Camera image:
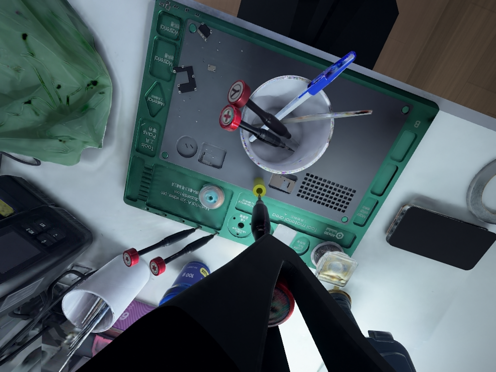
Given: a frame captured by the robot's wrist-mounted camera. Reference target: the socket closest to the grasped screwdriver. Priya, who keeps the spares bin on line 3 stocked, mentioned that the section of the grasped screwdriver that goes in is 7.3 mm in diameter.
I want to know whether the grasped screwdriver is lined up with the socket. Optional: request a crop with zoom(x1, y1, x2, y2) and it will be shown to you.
zoom(210, 140, 310, 240)
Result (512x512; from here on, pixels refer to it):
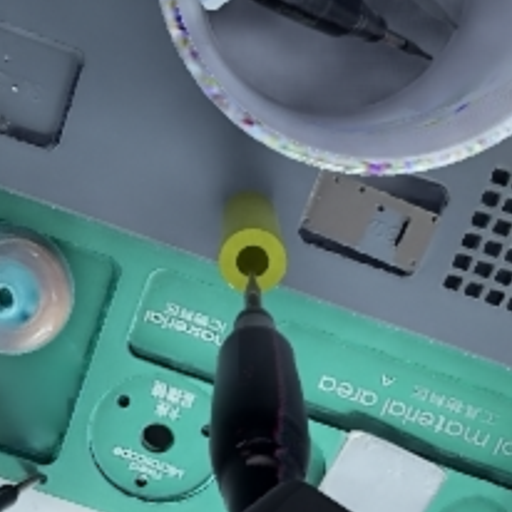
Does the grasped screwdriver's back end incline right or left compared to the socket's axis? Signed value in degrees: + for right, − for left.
-0.4
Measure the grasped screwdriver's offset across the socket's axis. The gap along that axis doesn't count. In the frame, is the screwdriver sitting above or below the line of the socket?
Above
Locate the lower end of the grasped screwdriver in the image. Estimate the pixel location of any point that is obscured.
(251, 272)
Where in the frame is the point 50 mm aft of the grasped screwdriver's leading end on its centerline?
(255, 356)
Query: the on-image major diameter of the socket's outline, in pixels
33 px
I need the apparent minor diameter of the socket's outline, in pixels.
32 px
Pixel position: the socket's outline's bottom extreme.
(252, 277)
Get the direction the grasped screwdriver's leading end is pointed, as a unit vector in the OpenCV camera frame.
[0.06, -0.22, 0.97]
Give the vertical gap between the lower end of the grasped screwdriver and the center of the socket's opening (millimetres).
15.7 mm
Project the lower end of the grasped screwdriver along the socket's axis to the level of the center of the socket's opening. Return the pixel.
(250, 254)
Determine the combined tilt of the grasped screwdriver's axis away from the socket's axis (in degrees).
0.7 degrees
